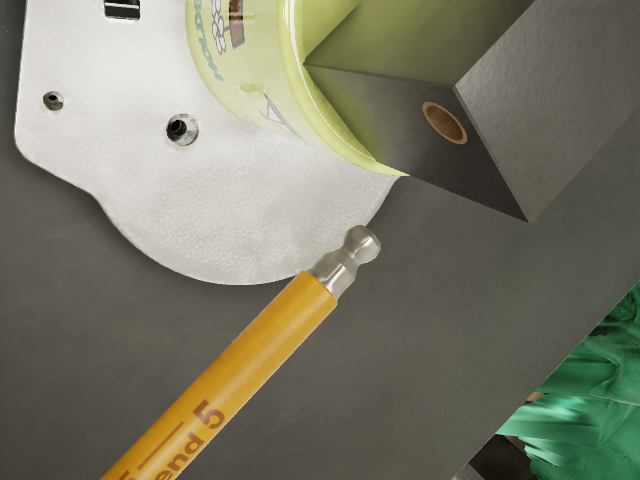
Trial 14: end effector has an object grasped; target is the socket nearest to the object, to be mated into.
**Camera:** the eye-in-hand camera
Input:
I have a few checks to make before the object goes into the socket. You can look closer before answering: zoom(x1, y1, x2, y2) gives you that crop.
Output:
zoom(220, 70, 590, 440)
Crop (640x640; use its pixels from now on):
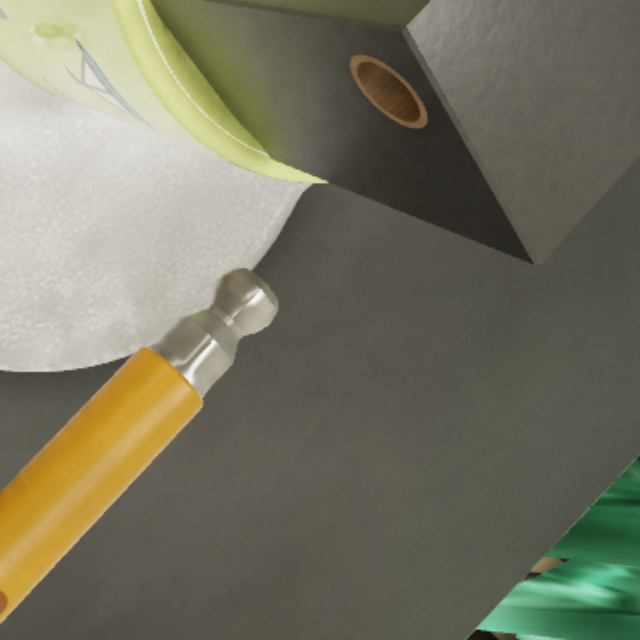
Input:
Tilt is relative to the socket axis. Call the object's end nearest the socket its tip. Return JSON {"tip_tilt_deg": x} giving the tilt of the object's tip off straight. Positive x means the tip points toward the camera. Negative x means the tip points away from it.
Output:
{"tip_tilt_deg": -5.3}
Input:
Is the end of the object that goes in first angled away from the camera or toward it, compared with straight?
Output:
away
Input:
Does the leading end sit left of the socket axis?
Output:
no
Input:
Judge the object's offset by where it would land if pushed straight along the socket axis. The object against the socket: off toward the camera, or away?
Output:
toward the camera
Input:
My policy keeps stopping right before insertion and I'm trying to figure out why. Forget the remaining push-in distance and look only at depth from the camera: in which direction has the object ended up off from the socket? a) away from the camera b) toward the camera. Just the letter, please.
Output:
b
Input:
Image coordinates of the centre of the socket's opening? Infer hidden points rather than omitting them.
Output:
[388, 92]
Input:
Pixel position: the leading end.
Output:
[259, 284]
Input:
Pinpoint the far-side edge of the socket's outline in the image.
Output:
[377, 104]
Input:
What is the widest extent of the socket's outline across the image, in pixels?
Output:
81 px
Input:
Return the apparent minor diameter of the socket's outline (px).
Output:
32 px
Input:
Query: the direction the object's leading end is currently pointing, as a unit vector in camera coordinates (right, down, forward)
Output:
[0.68, -0.71, 0.17]
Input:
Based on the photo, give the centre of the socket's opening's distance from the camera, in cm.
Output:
10.3 cm
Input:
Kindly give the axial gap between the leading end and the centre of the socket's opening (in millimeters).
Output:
25.5 mm
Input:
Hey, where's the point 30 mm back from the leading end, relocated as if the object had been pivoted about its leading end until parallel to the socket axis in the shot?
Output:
[32, 527]
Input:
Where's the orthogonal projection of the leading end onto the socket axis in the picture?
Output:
[222, 268]
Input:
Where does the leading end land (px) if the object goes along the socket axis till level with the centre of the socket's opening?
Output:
[442, 88]
